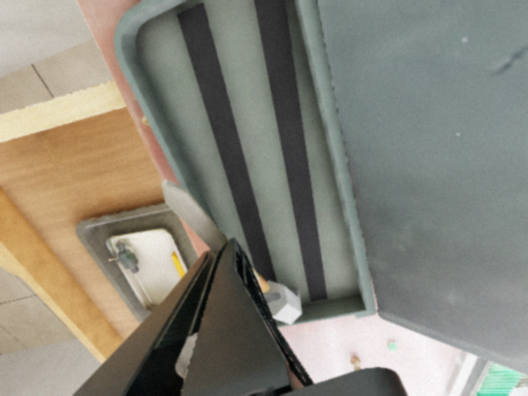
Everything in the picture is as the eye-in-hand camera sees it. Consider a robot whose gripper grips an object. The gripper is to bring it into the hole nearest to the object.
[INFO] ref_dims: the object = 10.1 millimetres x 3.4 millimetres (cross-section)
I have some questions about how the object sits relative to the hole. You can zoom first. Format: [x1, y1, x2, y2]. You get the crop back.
[210, 220, 320, 330]
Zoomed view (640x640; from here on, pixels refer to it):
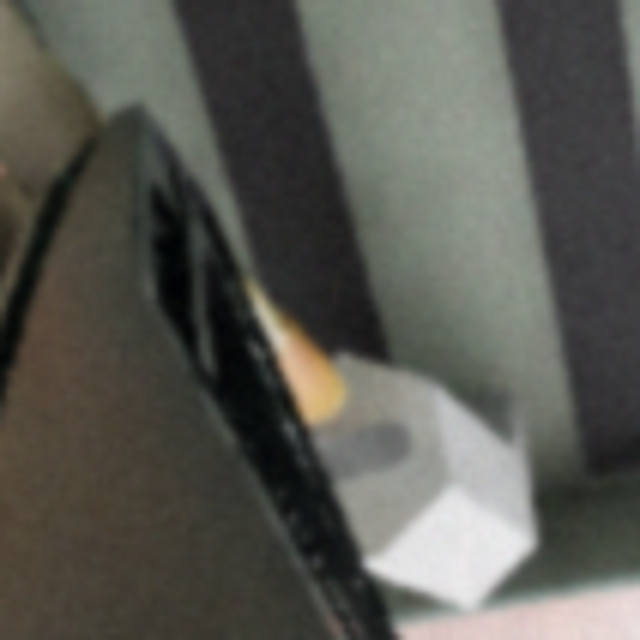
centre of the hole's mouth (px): (355, 453)
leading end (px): (300, 413)
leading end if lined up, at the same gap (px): (351, 451)
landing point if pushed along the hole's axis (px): (304, 416)

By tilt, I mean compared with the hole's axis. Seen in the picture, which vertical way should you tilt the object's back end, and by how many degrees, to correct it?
Down, 12.1°

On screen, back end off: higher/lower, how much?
Higher, 12.1°

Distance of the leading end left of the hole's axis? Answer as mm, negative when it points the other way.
5.0

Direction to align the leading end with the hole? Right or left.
right

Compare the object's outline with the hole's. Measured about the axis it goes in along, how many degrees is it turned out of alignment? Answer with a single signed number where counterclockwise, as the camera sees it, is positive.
+7.0 degrees

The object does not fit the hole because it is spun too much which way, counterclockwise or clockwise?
counterclockwise

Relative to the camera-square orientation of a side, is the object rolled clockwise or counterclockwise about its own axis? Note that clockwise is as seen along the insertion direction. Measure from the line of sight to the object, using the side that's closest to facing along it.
clockwise

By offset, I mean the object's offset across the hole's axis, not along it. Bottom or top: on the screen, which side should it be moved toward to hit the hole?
bottom

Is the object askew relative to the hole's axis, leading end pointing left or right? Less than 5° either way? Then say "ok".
ok

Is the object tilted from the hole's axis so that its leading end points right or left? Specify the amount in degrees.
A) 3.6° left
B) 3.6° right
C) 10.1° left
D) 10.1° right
B
